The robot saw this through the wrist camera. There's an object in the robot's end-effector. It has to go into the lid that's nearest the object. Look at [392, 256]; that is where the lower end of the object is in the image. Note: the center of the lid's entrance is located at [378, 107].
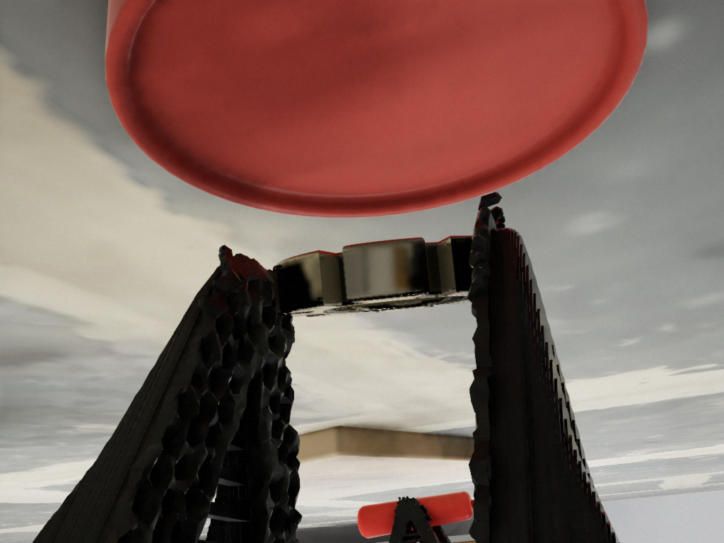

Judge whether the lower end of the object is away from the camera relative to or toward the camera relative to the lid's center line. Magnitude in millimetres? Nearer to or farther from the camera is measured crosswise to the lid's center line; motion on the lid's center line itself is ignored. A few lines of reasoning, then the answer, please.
Leading end at [392, 256], lid at [378, 107]
Gap along the axis ≈ 31.4 mm
Pushed straight in, it lands at [375, 86]
Its miss has a component of 21.7 px toward the camera
Scale that way ≈ 3.36 px/mm
Offset = 21.7 / 3.36 = 6.5 mm
Answer: 6.5 mm toward

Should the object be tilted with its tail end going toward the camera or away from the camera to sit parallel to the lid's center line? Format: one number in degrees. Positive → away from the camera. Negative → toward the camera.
-15

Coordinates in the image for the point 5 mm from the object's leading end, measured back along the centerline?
[396, 288]

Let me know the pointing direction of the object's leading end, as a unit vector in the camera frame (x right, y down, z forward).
[-0.09, -0.99, 0.11]
